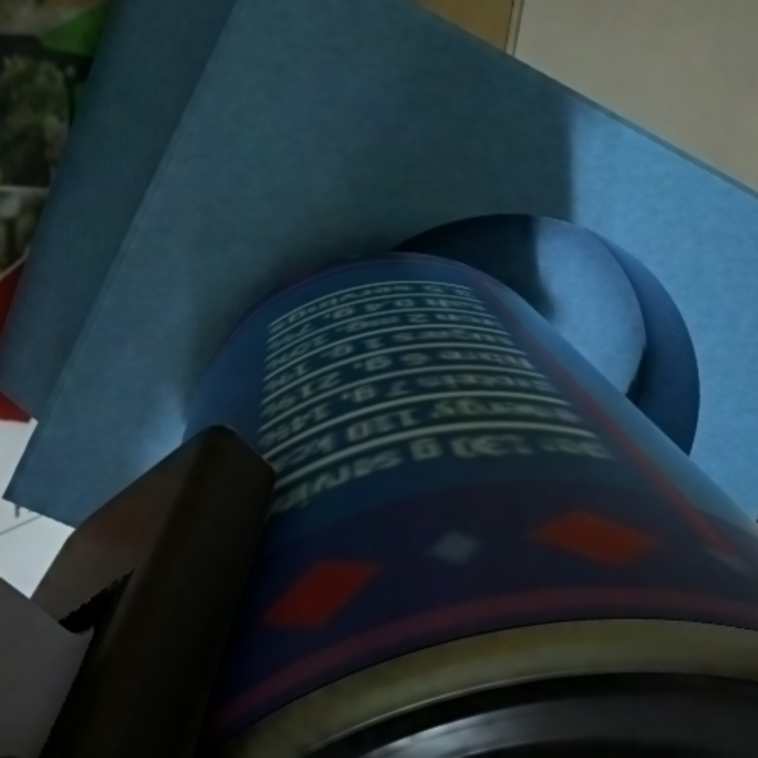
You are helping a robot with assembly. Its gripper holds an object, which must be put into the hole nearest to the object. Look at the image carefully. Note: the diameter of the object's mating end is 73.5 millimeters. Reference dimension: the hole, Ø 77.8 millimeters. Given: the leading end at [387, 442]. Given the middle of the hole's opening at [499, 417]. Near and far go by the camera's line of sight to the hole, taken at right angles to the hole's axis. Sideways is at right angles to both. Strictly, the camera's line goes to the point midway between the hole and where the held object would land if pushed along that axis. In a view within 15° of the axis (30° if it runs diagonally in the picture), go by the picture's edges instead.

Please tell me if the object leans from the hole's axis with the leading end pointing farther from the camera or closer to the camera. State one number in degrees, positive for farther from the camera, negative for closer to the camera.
+1

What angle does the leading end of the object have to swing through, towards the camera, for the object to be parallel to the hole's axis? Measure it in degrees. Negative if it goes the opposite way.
+1

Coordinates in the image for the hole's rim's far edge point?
[566, 583]

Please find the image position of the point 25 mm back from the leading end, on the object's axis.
[404, 505]

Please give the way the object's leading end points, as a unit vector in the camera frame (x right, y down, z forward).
[-0.07, -0.21, 0.97]

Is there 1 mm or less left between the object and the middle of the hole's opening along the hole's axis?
Yes

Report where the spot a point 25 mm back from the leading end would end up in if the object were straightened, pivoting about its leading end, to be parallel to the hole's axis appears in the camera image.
[405, 507]

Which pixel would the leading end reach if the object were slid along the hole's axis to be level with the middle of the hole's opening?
[387, 440]
